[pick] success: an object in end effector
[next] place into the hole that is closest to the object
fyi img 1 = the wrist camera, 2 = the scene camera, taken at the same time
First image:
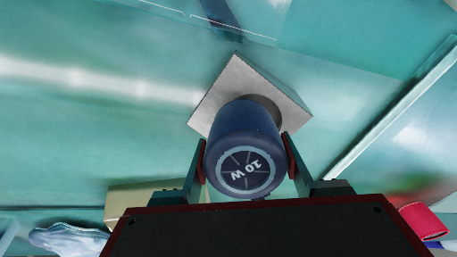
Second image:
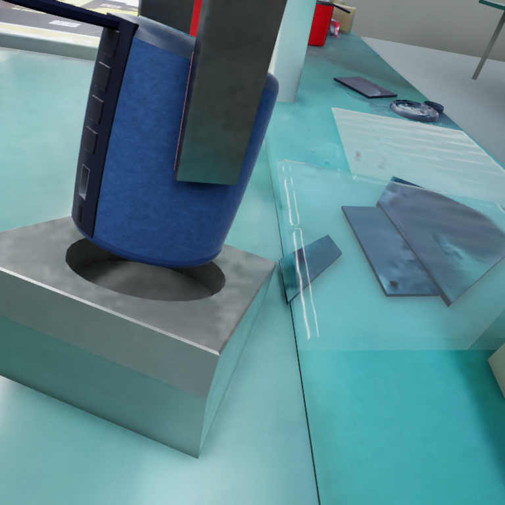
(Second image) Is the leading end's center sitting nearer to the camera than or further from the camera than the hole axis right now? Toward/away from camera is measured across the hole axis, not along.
further

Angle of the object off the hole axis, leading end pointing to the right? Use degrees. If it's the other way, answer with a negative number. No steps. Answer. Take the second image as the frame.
-3

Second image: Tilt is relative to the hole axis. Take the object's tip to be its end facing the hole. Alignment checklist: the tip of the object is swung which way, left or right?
left

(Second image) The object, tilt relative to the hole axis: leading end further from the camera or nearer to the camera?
further

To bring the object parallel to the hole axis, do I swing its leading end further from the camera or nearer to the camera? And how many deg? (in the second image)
8° nearer
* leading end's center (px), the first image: (242, 126)
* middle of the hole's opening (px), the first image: (252, 121)
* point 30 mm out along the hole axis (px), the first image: (250, 132)
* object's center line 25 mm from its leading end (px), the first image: (243, 135)
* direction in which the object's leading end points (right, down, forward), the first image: [0.04, -0.44, 0.90]
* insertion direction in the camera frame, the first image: [0.18, -0.45, 0.87]
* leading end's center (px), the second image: (150, 228)
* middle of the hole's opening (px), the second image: (150, 263)
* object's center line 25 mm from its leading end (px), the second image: (163, 183)
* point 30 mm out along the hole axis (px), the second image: (162, 205)
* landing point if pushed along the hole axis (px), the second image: (145, 254)
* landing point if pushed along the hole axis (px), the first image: (243, 121)
